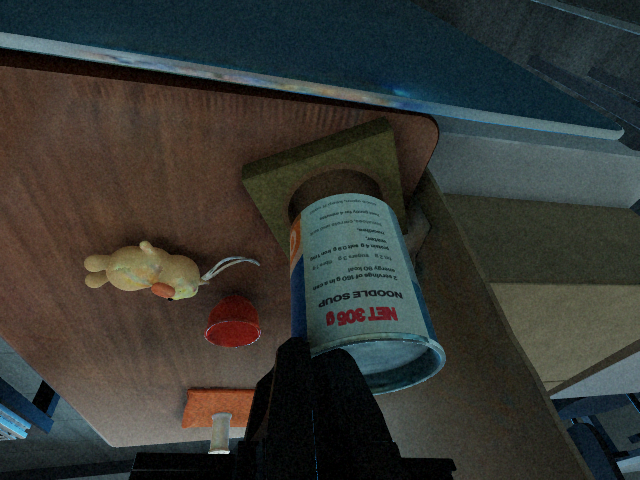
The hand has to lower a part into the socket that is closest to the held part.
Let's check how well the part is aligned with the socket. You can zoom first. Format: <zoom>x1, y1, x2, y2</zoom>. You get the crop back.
<zoom>120, 110, 450, 440</zoom>
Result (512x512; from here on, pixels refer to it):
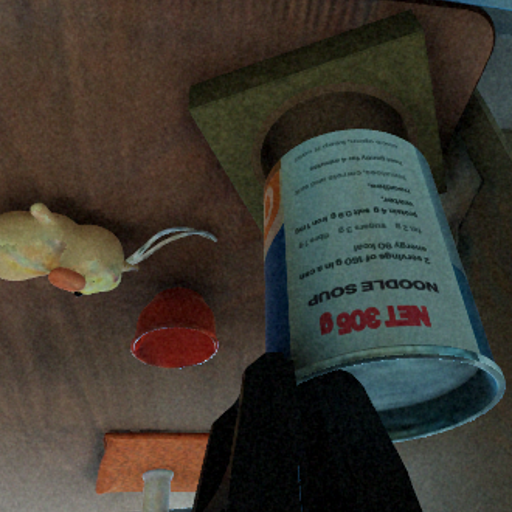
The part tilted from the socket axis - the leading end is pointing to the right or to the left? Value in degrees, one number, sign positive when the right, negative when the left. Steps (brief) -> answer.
Leading end at [347, 193]
50 mm back along its center line: [367, 313]
If it were straight, that would be at [376, 308]
The difference has a component of 9.5 px to the left
At about 3.3 px/mm, that's 9.5 / 3.3 = 2.9 mm
Its rear end leans asin(2.9 / 50) = 3° that way, so its leading end points to the right
So: 3
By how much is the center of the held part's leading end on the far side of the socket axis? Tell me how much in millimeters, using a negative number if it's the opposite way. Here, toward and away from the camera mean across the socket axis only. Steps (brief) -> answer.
Leading end at [347, 193], socket at [335, 155]
Gap along the axis ≈ 28.6 mm
Pushed straight in, it lands at [335, 145]
Its miss has a component of 10.3 px nearer to the camera
Scale that way ≈ 1.83 px/mm
Offset = 10.3 / 1.83 = 5.6 mm
So: -5.6
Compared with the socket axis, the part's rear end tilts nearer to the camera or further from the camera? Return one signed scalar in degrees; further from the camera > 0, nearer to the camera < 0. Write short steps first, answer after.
If it were straight, the part would be seen about 46° from end-on
It's seen about 48° from end-on
Its rear end leans 48 - 46 = 2° further from the camera, so its leading end points nearer to the camera
So: 2
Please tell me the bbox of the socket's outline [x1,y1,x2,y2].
[261, 92, 408, 207]
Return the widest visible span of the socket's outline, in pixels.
151 px
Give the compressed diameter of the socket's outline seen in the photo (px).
113 px
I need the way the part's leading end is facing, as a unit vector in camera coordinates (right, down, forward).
[-0.07, -0.74, 0.67]
